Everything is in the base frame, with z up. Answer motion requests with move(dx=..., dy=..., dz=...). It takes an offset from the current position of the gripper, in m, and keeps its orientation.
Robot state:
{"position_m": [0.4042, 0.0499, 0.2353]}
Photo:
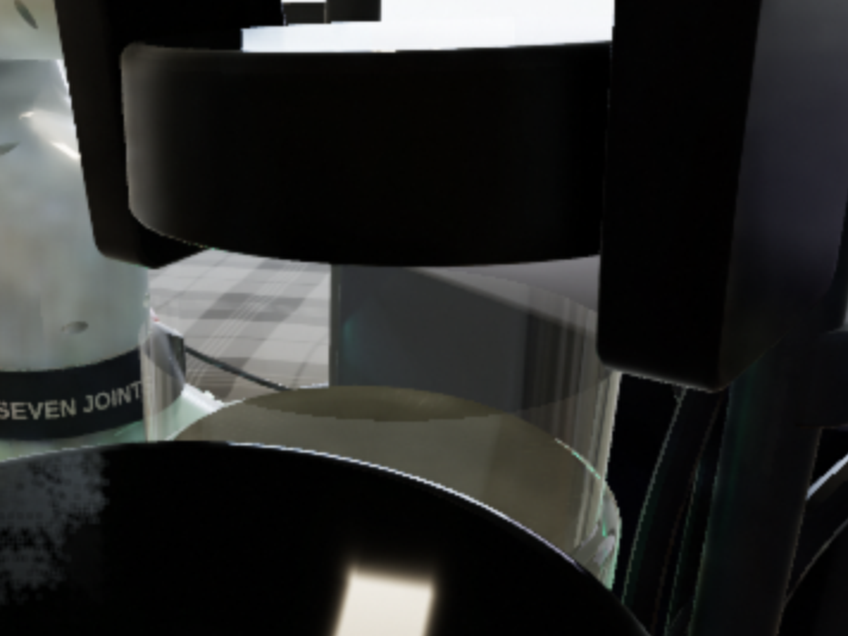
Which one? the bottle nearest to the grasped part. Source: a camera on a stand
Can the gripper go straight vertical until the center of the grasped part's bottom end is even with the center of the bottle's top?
move(dx=0.0000, dy=0.0000, dz=-0.0240)

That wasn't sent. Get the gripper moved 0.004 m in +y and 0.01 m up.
move(dx=0.0000, dy=0.0040, dz=0.0100)
